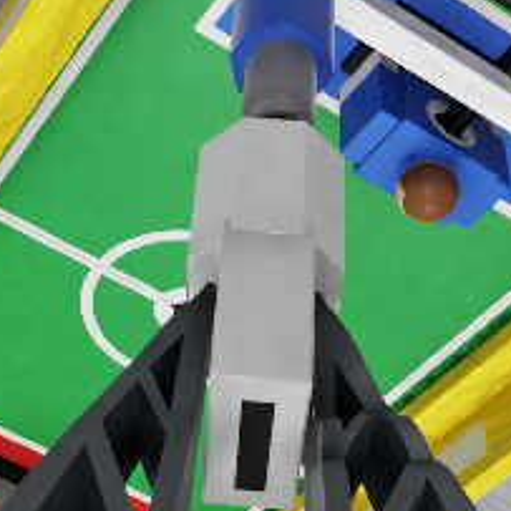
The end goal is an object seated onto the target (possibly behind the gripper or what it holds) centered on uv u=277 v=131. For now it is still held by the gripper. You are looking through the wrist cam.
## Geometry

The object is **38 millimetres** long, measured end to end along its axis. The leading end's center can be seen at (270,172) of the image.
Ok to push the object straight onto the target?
No. Tilt the object's tail end 4° towards the camera, pivoting on its leading end. Move the object 4.0 mm towards the camera. Then push it straight on.
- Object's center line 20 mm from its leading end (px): (262,302)
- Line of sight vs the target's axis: 36°
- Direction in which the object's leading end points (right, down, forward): [0.10, -0.70, 0.70]
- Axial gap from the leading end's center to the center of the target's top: 2.4 mm
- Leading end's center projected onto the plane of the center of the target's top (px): (271,159)
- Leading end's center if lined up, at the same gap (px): (276,144)
